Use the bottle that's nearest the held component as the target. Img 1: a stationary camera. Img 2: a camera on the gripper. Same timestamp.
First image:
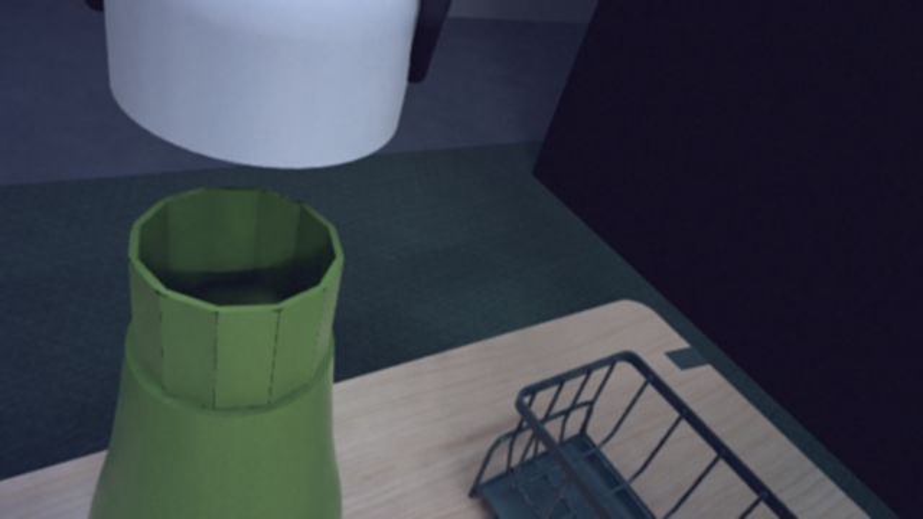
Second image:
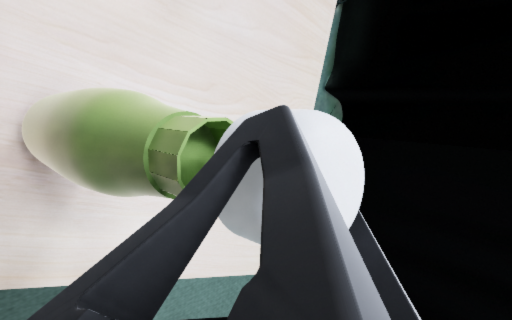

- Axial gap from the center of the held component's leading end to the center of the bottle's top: 29.6 mm
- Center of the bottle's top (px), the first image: [241, 242]
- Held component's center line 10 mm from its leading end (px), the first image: [268, 32]
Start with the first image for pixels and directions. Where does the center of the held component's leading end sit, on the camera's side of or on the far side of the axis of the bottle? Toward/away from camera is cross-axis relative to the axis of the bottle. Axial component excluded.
Far side
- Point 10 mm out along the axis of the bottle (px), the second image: [232, 166]
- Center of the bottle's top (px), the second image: [217, 163]
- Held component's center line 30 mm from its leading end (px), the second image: [336, 189]
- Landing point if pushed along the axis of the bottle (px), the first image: [253, 238]
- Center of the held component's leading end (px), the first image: [264, 92]
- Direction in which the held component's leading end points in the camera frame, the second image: [-0.67, -0.11, 0.73]
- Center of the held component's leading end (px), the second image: [262, 174]
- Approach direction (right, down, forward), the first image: [-0.24, 0.77, 0.59]
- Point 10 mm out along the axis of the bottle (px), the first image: [243, 197]
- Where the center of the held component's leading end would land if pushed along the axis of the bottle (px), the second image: [212, 163]
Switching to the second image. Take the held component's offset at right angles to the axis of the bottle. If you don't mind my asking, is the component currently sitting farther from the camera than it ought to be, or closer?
closer
